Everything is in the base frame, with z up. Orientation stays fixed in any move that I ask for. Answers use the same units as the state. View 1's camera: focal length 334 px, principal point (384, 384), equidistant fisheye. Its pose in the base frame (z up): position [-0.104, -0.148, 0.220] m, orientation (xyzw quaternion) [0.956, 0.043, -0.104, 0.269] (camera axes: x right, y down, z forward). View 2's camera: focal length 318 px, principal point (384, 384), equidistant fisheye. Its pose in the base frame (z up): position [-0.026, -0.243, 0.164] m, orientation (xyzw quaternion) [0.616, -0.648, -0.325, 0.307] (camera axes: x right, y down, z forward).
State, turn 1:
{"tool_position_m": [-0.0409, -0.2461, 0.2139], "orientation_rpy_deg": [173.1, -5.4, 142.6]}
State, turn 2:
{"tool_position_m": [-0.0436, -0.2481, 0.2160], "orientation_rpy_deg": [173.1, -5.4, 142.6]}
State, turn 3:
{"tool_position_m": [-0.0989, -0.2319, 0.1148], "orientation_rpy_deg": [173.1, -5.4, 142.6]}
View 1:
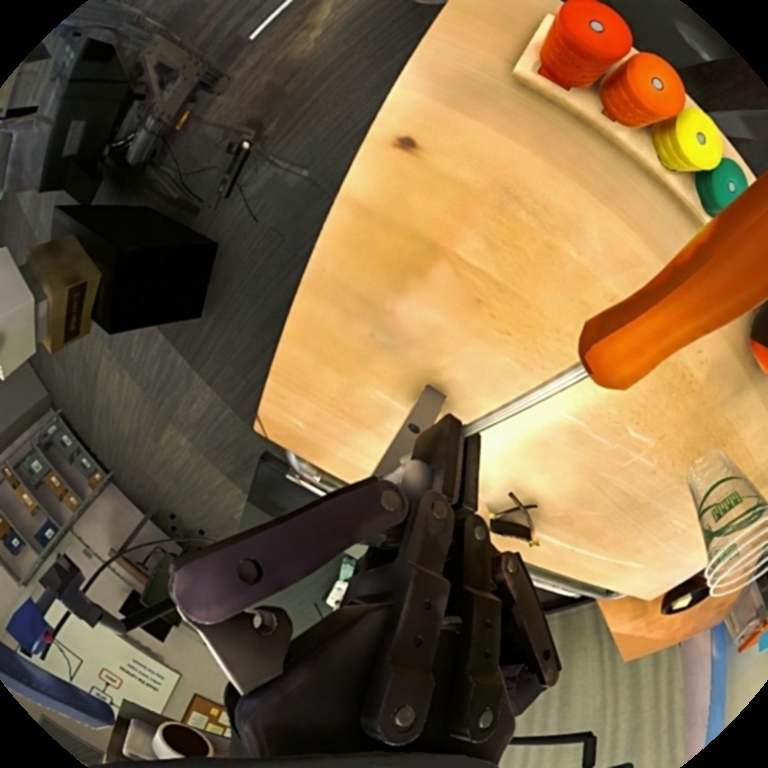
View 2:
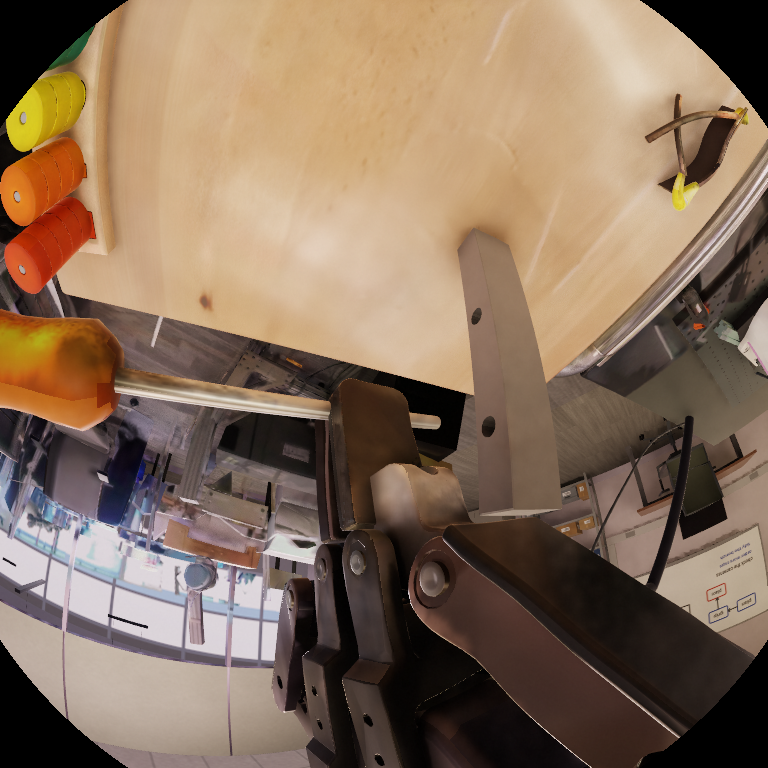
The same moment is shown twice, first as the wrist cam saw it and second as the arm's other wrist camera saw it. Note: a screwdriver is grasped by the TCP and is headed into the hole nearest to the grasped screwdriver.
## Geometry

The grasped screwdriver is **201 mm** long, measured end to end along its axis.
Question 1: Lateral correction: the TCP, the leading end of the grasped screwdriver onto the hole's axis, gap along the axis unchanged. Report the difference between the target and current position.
[-0.0002, 0.0001, -0.0027]

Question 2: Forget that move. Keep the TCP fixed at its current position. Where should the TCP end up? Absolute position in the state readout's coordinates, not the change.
[-0.0989, -0.2319, 0.1148]
